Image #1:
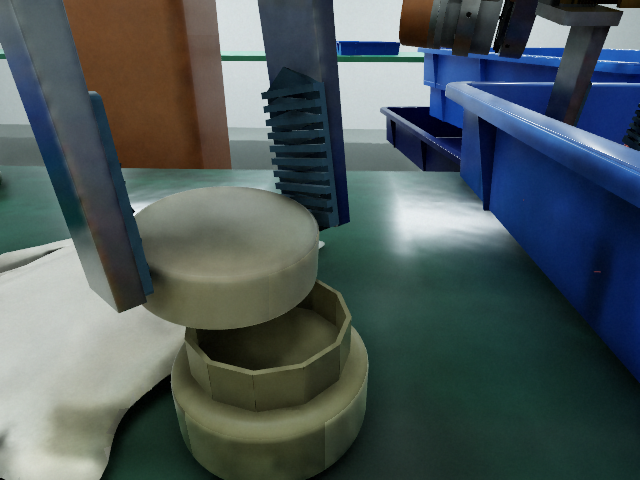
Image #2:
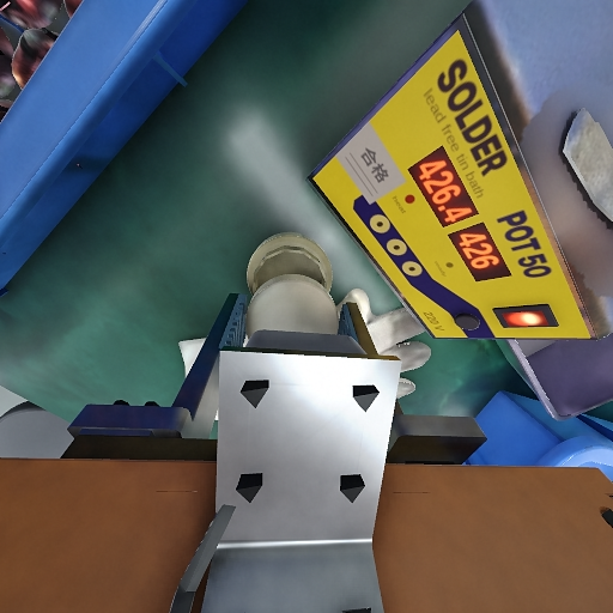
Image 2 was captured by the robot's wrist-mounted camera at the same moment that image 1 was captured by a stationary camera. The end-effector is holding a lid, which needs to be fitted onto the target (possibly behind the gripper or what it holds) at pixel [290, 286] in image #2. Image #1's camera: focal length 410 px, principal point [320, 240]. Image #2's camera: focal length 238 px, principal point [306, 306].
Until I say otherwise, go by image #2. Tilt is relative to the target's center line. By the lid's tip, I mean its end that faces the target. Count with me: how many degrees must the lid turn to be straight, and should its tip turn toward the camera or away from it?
5.7 degrees, toward the camera.
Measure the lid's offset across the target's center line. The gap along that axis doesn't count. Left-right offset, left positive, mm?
-1.3 mm
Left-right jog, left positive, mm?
1.3 mm
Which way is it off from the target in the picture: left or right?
Right
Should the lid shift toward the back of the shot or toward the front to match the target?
Toward the front
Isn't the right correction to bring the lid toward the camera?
Yes
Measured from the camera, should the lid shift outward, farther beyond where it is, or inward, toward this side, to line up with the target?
Inward
